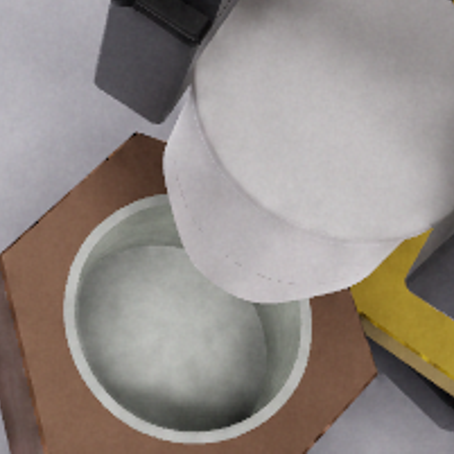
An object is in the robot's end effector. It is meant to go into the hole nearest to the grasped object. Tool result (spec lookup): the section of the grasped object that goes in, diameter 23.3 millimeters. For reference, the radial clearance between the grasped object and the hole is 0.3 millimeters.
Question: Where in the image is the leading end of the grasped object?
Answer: (279, 188)

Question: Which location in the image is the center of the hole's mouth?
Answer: (188, 313)

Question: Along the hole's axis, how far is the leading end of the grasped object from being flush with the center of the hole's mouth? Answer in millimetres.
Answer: 16.4 mm

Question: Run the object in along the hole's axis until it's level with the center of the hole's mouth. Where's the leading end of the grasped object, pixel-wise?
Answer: (242, 238)

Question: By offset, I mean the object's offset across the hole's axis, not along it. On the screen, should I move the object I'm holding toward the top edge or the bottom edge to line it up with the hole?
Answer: bottom

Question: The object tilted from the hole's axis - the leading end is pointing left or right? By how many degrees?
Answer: 1 degree right
